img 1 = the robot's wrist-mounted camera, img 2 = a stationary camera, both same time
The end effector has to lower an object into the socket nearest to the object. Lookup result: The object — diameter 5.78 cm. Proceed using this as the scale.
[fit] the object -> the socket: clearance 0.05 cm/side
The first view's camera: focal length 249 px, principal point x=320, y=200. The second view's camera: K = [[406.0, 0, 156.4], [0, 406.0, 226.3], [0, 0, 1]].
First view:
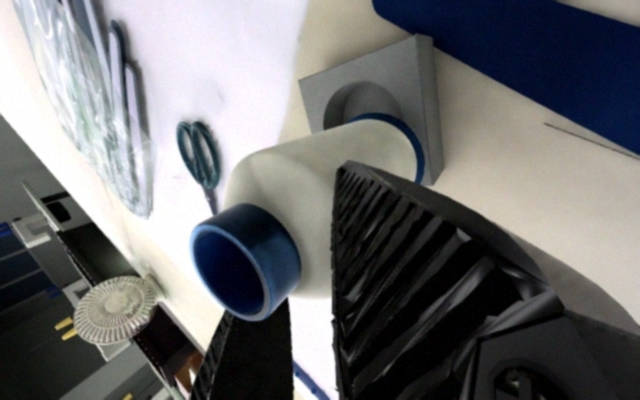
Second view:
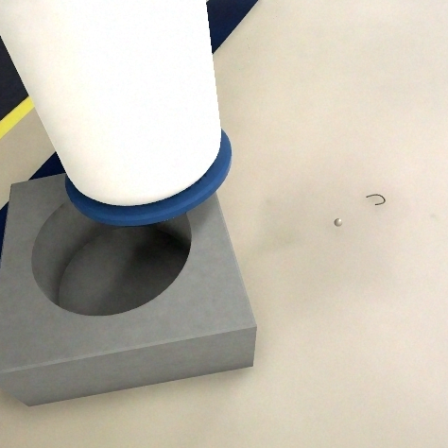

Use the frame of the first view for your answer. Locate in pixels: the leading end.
x=373, y=163
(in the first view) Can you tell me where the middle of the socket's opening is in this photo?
x=359, y=129
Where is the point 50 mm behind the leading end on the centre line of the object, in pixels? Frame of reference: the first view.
x=336, y=191
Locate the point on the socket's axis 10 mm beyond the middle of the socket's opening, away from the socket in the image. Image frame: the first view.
x=352, y=132
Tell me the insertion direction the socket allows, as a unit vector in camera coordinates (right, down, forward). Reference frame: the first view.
[0.57, -0.41, 0.71]
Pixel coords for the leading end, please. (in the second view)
x=147, y=165
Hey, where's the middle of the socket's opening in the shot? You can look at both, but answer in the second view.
x=110, y=240
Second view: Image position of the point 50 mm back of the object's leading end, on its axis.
x=104, y=15
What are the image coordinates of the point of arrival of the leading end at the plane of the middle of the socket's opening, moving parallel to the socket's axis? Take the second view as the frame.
x=155, y=201
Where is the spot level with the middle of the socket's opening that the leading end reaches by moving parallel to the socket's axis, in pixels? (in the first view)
x=385, y=154
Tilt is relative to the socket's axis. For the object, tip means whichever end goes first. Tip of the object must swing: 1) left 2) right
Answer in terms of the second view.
1
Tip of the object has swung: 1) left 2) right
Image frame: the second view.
2
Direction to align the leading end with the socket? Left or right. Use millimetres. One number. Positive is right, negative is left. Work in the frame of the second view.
-20.5
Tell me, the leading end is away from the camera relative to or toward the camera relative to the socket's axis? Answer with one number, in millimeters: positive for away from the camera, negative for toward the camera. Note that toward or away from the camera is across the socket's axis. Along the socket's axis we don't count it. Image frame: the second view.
12.0
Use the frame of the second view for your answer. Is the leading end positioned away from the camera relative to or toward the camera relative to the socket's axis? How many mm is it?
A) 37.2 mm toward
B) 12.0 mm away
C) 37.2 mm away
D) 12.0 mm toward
B
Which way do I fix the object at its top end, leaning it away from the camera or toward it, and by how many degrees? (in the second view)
Toward the camera, 6.1°
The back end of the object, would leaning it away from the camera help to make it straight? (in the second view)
No
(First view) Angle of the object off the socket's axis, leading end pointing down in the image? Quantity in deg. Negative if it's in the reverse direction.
0.4
